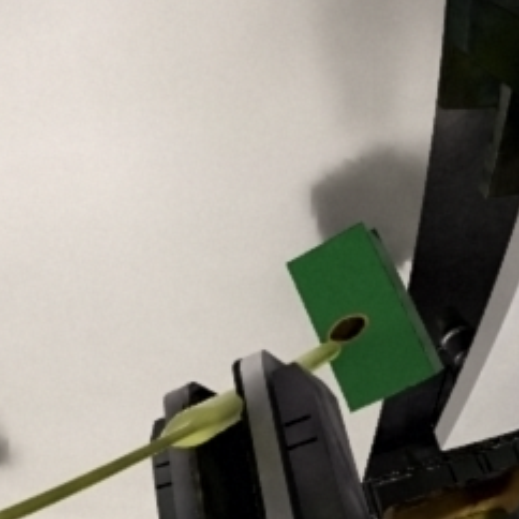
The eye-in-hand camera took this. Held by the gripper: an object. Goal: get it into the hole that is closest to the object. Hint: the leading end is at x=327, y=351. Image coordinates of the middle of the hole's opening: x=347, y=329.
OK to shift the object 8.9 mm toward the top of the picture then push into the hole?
No. Tilt the object's tail end 2.9 degrees to the left and 7.4 degrees toward the top of the picture, pivoting on its leading end. Then make that move, and slide it straight in.

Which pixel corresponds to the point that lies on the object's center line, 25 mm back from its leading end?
x=309, y=362

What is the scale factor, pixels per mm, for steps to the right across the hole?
2.3

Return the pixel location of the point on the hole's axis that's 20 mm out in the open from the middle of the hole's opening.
x=334, y=327

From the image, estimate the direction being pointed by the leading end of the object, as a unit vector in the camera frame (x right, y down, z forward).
[0.37, 0.09, 0.92]

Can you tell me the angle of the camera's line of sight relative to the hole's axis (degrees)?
14.4

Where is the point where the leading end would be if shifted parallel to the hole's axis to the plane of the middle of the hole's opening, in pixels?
x=348, y=350
